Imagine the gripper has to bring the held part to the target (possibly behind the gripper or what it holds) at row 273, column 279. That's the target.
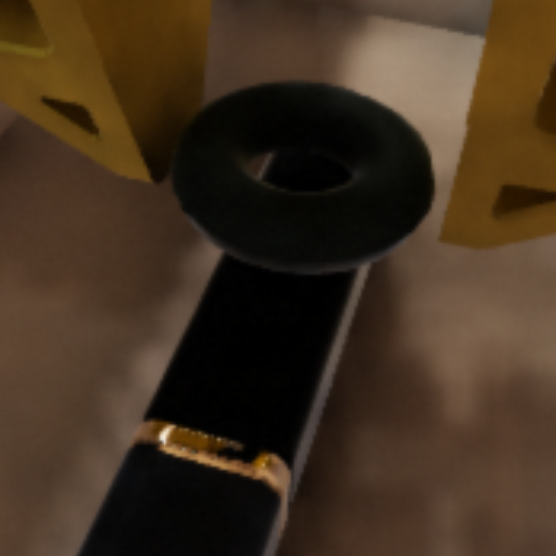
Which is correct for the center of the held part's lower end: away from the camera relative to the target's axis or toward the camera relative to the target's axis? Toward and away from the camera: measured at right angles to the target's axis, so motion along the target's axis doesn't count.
away
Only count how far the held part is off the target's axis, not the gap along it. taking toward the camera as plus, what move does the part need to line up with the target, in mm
+6.7 mm
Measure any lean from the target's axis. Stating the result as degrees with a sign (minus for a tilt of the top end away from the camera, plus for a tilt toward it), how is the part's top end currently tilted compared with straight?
-5.2°
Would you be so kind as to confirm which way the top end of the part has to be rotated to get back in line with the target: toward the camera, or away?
Toward
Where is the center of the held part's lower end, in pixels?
[298, 197]
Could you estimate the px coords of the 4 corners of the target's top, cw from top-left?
[280, 128], [391, 149], [276, 479], [130, 436]
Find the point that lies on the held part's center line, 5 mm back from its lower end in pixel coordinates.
[302, 154]
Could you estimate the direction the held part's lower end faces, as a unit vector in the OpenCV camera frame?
[-0.01, 0.65, 0.76]
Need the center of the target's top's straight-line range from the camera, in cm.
8.1 cm
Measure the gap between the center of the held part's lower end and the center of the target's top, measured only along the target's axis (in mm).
4.3 mm
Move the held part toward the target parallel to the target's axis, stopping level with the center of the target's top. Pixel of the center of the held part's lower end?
[296, 227]
